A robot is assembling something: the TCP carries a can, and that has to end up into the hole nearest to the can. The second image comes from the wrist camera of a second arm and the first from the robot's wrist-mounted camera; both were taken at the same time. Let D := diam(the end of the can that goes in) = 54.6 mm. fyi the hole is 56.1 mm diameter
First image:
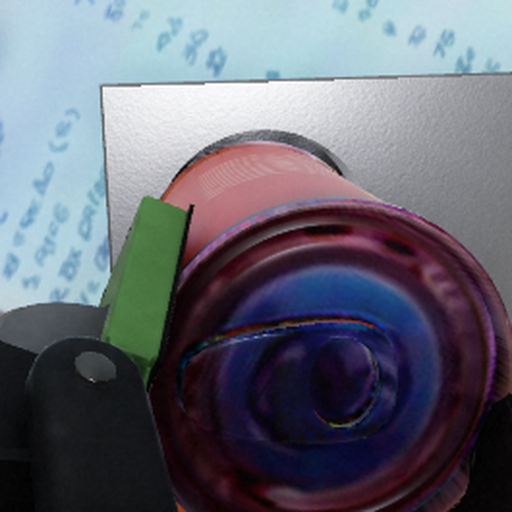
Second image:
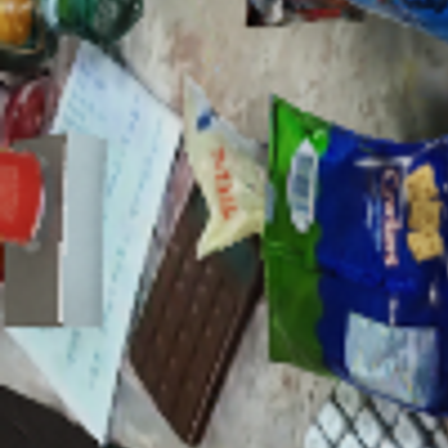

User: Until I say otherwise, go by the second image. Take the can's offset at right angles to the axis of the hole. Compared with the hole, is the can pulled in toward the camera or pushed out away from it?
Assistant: Pushed out

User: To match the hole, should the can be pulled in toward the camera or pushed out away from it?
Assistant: Pulled in

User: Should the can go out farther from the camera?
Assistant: No

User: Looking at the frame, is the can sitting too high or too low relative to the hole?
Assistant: Too high

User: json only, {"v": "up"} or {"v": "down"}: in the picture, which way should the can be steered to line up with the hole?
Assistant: {"v": "down"}
